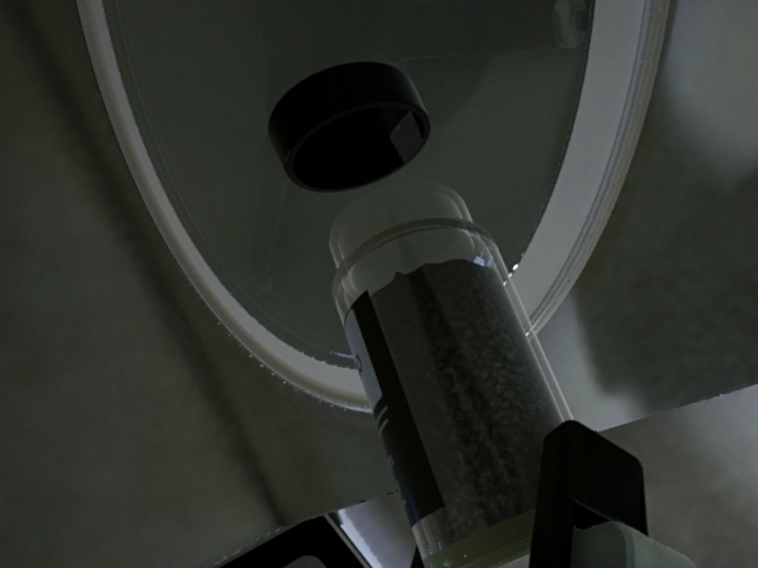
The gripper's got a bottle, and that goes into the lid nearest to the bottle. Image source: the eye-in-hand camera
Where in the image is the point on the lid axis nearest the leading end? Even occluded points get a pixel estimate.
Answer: (407, 250)
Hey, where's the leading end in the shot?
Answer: (401, 232)
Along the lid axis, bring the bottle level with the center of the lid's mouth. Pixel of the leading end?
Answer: (349, 121)
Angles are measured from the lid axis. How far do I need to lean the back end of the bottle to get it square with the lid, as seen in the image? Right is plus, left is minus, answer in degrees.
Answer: 3°
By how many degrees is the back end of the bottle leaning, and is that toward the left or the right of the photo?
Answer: 3°, toward the left.
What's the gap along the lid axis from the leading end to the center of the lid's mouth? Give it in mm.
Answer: 31.7 mm
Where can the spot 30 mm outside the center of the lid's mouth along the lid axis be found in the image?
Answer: (405, 245)
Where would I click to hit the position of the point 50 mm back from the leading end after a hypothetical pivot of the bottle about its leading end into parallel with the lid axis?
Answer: (480, 402)
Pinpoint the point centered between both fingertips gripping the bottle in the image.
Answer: (523, 489)
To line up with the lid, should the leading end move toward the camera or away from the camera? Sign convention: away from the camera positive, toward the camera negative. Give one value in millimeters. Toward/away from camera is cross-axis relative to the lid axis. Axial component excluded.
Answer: 16.6
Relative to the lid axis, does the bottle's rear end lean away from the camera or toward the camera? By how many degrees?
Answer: toward, 18 degrees
